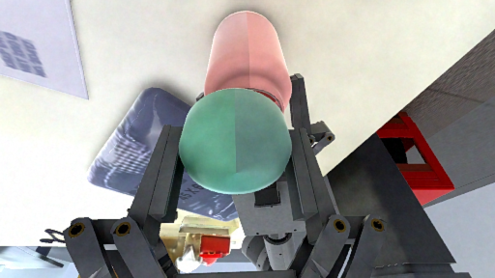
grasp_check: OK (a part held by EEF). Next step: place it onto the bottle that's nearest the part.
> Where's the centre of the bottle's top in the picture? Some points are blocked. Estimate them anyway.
[249, 114]
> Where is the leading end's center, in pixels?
[236, 131]
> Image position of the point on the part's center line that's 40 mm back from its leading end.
[236, 171]
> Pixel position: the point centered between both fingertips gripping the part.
[236, 126]
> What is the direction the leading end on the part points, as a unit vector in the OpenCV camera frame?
[-0.05, -0.62, 0.78]
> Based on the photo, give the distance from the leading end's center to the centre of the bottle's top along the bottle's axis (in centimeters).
1.83 cm
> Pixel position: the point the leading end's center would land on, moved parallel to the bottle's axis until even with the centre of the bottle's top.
[236, 114]
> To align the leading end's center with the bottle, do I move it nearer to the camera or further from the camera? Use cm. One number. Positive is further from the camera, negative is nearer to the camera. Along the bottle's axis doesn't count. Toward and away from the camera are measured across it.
0.03
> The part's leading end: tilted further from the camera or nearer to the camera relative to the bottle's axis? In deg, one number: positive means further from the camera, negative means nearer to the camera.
12
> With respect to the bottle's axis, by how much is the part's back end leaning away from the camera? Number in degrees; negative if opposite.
-12
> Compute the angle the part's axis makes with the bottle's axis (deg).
12°
